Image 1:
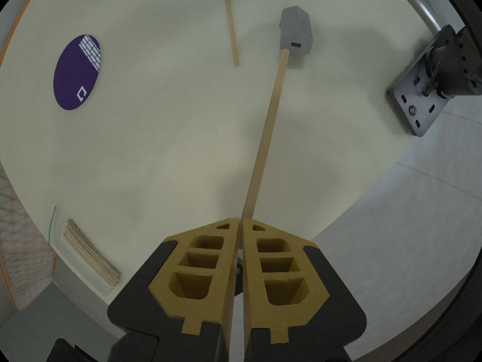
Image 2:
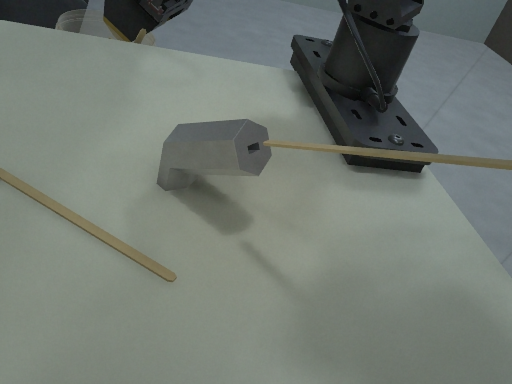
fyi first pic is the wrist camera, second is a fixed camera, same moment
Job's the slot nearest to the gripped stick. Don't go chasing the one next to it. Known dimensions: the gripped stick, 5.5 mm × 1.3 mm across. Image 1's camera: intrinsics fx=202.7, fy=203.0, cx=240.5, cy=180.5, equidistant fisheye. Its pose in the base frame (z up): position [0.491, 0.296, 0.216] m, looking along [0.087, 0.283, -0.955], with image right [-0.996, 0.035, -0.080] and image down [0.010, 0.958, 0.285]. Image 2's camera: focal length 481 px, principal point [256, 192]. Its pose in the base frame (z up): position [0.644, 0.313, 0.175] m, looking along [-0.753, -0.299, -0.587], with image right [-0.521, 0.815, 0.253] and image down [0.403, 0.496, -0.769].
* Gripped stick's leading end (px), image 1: [286, 49]
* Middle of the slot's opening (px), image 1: [296, 44]
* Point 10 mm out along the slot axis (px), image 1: [296, 51]
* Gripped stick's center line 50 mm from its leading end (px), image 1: [275, 98]
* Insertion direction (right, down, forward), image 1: [0.15, -0.95, 0.27]
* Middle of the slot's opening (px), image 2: [253, 148]
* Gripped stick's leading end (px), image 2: [265, 142]
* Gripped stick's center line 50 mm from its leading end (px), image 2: [356, 150]
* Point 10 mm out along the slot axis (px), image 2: [269, 147]
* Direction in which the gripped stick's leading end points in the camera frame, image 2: [-0.68, -0.14, 0.72]
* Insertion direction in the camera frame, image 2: [-0.74, -0.05, 0.67]
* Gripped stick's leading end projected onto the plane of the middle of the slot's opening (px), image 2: [239, 143]
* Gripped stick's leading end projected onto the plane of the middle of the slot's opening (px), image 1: [286, 38]
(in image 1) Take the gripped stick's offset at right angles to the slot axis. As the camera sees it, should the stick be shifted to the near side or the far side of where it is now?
the far side
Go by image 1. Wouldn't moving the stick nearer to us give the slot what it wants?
No
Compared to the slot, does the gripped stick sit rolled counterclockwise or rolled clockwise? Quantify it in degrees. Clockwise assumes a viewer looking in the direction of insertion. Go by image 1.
Unclear from this view: somewhere between 9° clockwise and 20° counterclockwise. I'd look again from closer, or from another side.
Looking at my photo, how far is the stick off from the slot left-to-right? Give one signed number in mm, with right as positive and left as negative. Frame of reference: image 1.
-7.9 mm
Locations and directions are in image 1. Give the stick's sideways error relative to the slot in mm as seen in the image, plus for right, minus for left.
-7.9 mm
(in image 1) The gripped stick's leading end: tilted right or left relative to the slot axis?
Right
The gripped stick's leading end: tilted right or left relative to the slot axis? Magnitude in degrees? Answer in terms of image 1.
Right, 7°
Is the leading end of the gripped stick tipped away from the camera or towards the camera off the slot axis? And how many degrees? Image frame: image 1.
Towards, 2°
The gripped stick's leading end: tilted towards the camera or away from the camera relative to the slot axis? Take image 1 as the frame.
Towards
